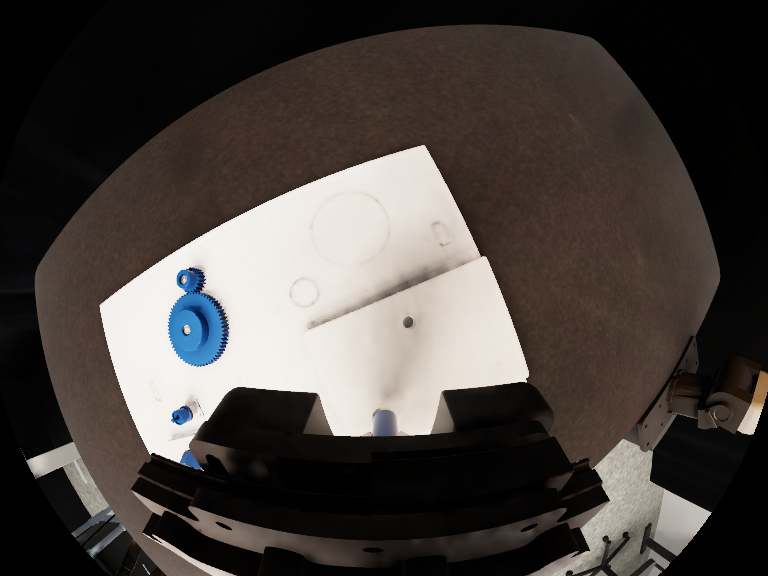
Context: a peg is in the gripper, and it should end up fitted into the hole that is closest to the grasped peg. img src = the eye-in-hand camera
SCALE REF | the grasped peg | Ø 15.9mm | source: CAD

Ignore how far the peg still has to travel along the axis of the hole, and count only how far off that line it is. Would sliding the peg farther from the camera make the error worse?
No
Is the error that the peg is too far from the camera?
No
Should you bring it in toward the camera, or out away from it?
Out away from it
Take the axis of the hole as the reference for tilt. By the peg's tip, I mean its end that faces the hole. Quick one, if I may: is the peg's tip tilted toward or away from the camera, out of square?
Toward
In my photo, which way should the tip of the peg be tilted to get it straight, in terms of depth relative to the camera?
Away from the camera
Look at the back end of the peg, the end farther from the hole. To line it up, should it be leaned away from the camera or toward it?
Toward it
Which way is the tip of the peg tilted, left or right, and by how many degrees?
Right, 4 degrees
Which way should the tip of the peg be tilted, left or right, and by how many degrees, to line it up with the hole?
Left, 4 degrees
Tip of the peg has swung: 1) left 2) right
2
